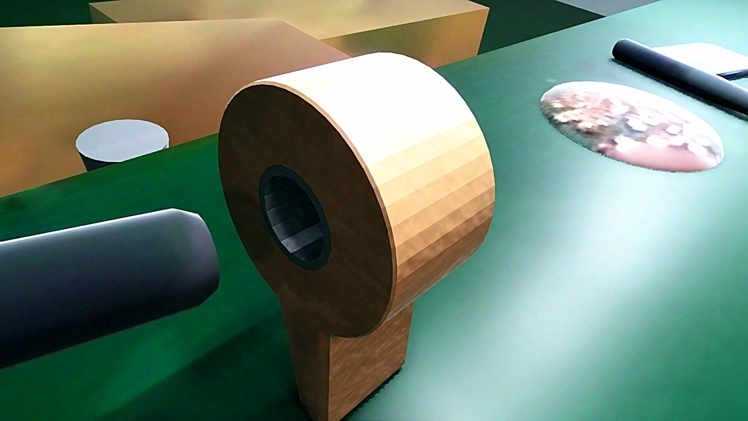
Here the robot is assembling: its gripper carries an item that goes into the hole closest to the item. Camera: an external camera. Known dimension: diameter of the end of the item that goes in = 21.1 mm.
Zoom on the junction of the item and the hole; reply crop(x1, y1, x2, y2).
crop(20, 0, 420, 400)
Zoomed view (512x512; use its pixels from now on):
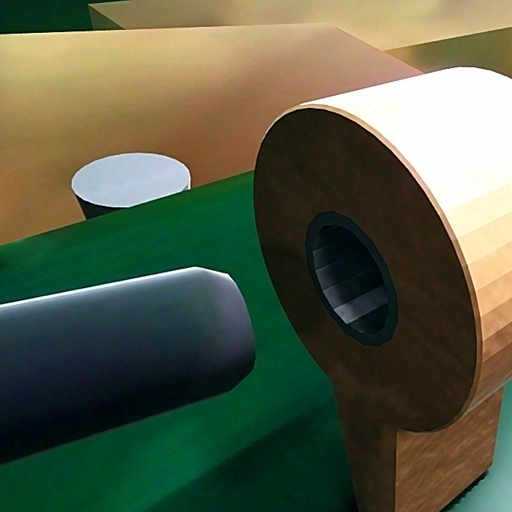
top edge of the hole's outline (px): (322, 226)
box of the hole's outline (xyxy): [312, 224, 388, 334]
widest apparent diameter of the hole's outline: 120 px
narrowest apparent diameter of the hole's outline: 60 px
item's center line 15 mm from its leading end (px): (138, 349)
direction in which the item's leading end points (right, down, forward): [0.78, -0.20, 0.59]

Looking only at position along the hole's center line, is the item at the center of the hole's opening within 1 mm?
no
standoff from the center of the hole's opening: 21.6 mm
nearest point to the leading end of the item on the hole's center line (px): (245, 330)
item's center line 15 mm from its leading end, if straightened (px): (145, 365)
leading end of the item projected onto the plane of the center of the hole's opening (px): (337, 276)

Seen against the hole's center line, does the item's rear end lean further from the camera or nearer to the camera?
further

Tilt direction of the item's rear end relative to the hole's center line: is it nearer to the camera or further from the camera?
further

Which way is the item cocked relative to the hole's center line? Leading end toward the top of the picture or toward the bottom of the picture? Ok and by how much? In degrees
10.7° down

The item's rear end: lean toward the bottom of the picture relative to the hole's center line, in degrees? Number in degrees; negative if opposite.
-10.7

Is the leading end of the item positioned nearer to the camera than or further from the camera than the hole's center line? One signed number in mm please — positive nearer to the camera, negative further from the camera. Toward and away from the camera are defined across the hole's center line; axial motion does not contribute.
-3.1

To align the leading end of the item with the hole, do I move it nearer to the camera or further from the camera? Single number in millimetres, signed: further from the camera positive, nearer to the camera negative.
-3.1
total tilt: 11.1°
